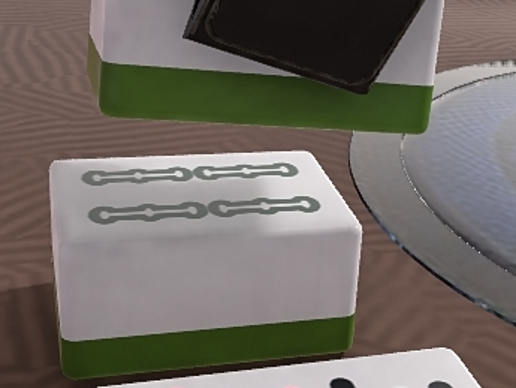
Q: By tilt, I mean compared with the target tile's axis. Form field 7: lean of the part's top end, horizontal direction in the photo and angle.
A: Right, 3°

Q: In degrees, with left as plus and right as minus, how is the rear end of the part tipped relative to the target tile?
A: -3°

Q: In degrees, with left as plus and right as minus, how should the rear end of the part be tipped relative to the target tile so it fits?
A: +3°

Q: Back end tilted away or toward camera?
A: away

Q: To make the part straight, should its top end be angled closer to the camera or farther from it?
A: It should be angled closer to the camera.

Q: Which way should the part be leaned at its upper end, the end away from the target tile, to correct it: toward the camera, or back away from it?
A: Toward the camera

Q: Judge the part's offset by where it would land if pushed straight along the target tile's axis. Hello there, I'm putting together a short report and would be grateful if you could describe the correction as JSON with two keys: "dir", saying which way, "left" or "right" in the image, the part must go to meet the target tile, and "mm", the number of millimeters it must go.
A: {"dir": "left", "mm": 7.7}

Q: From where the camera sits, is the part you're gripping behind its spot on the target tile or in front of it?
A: In front

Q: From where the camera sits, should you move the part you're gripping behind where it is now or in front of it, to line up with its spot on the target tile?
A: Behind
